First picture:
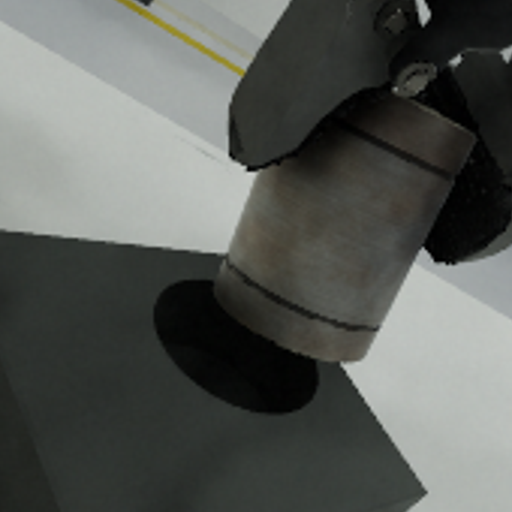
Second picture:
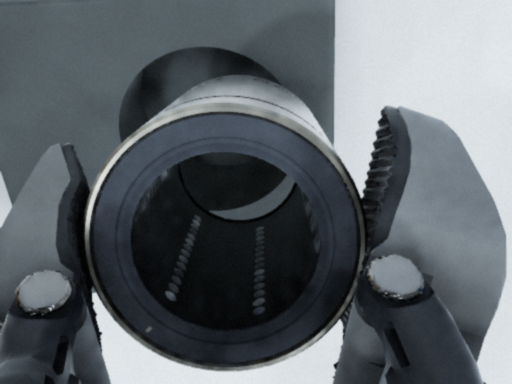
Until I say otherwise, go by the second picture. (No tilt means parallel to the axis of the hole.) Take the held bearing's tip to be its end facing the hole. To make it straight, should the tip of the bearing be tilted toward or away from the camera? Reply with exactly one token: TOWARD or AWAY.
TOWARD
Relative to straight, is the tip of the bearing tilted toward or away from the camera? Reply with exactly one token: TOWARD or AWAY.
AWAY
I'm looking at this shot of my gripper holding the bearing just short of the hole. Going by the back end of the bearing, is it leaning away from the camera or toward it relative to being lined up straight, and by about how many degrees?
Toward the camera, 17°
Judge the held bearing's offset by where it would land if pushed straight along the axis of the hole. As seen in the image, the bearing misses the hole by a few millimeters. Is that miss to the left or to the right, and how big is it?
To the right, 11.0 mm
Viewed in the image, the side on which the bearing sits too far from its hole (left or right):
Right
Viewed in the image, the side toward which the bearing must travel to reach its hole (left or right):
Left
